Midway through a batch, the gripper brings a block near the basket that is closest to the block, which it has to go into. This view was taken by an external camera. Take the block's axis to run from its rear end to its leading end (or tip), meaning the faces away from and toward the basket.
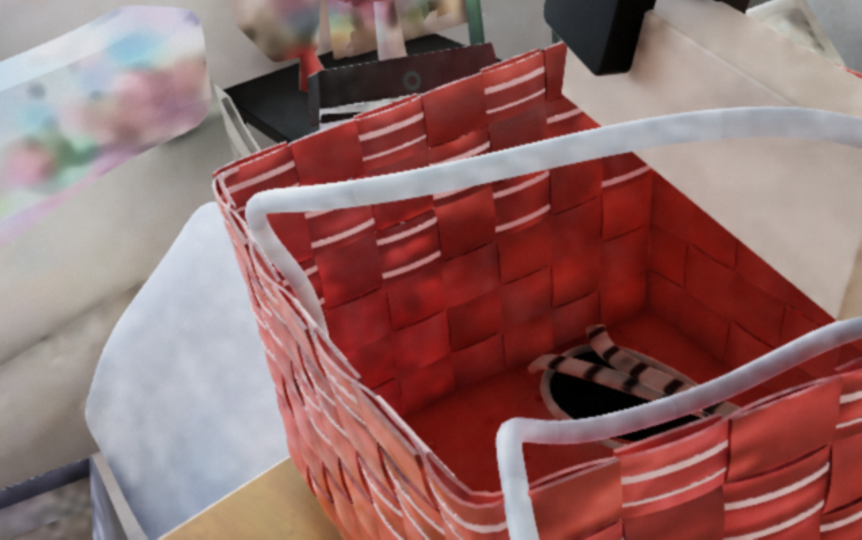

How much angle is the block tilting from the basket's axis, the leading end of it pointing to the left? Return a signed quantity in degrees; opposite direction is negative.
10
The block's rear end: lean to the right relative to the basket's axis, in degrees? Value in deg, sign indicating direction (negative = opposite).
10
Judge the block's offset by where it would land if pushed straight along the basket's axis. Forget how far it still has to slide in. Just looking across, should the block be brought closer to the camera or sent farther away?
farther away
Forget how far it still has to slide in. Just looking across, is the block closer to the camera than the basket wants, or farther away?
closer
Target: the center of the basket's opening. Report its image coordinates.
x=604, y=211
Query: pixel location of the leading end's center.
x=713, y=182
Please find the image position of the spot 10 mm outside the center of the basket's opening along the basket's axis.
x=601, y=166
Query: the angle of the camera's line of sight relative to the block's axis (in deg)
62
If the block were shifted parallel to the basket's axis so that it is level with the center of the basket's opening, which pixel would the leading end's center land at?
x=714, y=277
